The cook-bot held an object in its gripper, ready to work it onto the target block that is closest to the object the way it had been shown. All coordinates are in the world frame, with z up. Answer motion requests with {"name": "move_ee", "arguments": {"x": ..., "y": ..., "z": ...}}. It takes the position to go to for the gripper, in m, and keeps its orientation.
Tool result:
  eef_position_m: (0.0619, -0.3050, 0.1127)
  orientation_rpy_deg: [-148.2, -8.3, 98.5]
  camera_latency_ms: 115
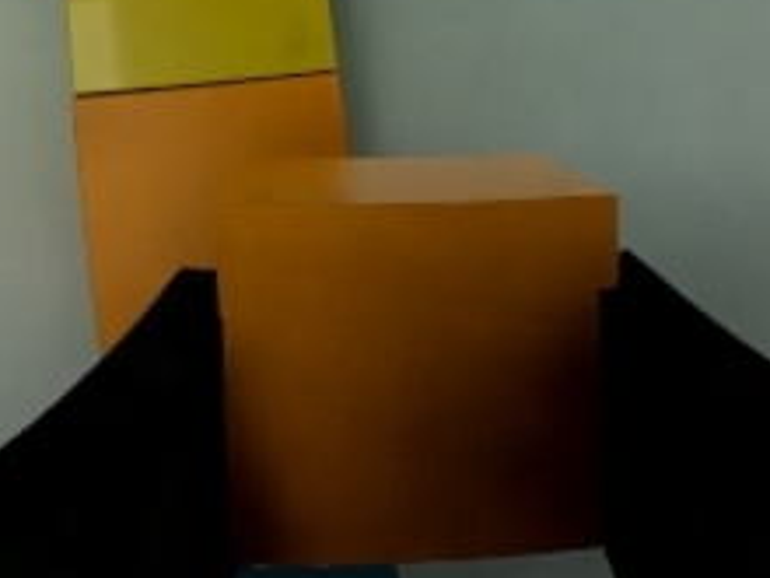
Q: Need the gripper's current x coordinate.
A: 0.0619
